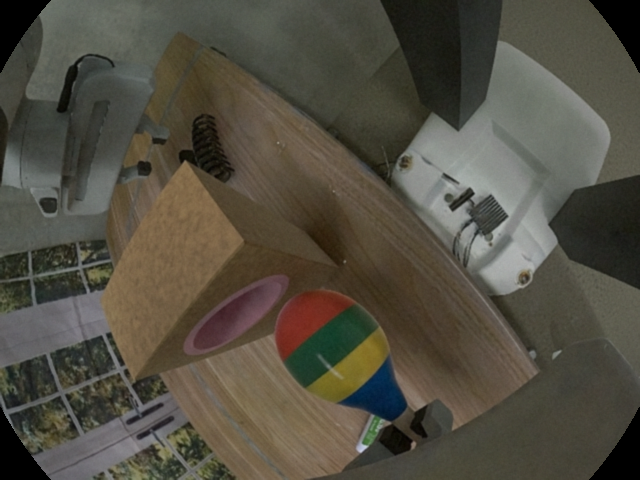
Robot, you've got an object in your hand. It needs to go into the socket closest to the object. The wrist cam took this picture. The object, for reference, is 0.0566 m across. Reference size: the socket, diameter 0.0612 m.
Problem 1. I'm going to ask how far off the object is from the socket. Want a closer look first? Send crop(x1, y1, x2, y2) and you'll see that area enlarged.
crop(110, 130, 460, 480)
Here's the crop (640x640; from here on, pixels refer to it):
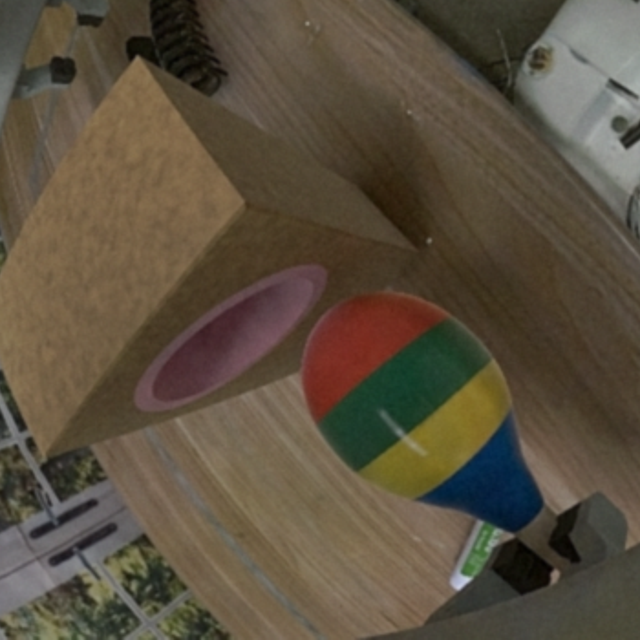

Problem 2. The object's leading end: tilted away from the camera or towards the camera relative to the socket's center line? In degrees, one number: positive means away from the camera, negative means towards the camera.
+4.2

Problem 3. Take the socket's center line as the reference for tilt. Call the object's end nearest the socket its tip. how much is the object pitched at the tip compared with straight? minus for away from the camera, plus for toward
-4.2°

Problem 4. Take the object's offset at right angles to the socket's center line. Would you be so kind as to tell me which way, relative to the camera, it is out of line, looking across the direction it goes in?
Away from the camera

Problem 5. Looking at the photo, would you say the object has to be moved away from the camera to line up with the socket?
No

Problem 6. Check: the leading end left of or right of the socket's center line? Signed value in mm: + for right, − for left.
+30.4

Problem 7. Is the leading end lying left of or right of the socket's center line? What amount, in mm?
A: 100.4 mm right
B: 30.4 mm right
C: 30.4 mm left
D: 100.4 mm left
B

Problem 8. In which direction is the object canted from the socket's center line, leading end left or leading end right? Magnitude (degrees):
Right, 0.4°

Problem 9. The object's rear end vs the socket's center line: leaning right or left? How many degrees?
Left, 0.4°
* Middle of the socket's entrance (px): (236, 344)
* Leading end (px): (330, 312)
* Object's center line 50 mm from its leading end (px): (435, 426)
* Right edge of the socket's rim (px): (312, 285)
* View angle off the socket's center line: 74.1°
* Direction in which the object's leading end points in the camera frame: [-0.66, -0.65, 0.37]

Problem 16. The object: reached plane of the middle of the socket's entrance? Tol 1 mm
No
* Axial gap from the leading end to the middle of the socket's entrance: 8.6 mm
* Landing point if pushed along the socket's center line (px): (314, 292)
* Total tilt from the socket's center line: 4.2°
